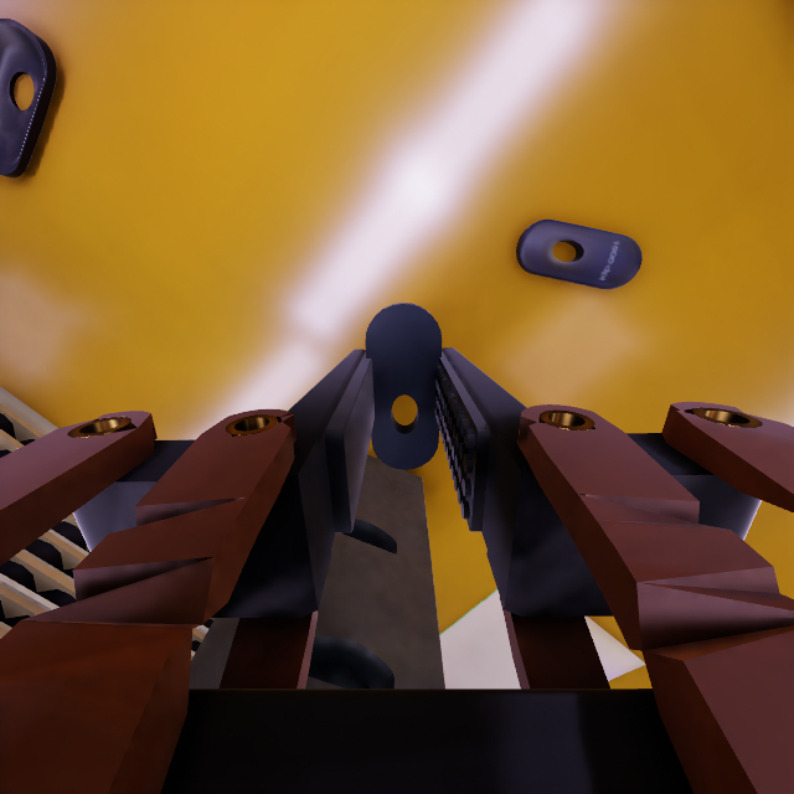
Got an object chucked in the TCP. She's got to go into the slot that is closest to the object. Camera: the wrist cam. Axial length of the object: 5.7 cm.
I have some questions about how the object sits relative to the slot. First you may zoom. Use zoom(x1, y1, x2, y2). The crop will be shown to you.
zoom(230, 220, 570, 560)
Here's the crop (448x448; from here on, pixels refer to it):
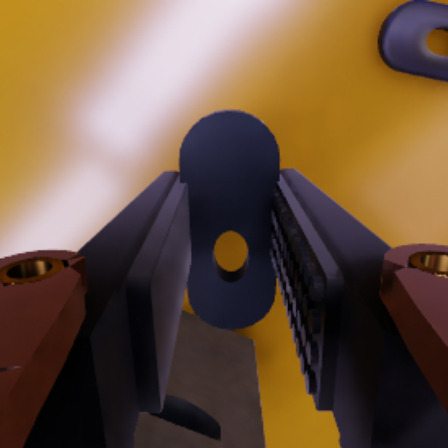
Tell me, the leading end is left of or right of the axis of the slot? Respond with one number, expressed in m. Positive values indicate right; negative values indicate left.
0.001
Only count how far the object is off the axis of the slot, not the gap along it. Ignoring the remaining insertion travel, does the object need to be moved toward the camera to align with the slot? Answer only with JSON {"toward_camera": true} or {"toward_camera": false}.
{"toward_camera": false}
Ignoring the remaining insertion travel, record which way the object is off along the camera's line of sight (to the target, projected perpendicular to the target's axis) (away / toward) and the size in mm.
Toward, 2 mm
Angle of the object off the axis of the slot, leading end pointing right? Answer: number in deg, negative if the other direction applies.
25
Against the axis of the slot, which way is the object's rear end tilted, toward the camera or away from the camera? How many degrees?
toward, 10°
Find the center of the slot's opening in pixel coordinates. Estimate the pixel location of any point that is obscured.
(180, 411)
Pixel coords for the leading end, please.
(231, 323)
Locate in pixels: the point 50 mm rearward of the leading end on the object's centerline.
(229, 140)
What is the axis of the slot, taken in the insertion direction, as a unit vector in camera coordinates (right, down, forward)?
[-0.43, 0.85, 0.29]
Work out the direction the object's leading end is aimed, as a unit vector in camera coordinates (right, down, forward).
[0.02, 0.93, 0.36]
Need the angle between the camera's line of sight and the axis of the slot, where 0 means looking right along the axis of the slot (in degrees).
50°
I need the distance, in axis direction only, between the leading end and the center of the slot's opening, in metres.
0.036 m
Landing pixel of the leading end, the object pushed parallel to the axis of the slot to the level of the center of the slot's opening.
(180, 417)
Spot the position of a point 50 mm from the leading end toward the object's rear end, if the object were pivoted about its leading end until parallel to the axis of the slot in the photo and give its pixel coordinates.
(322, 159)
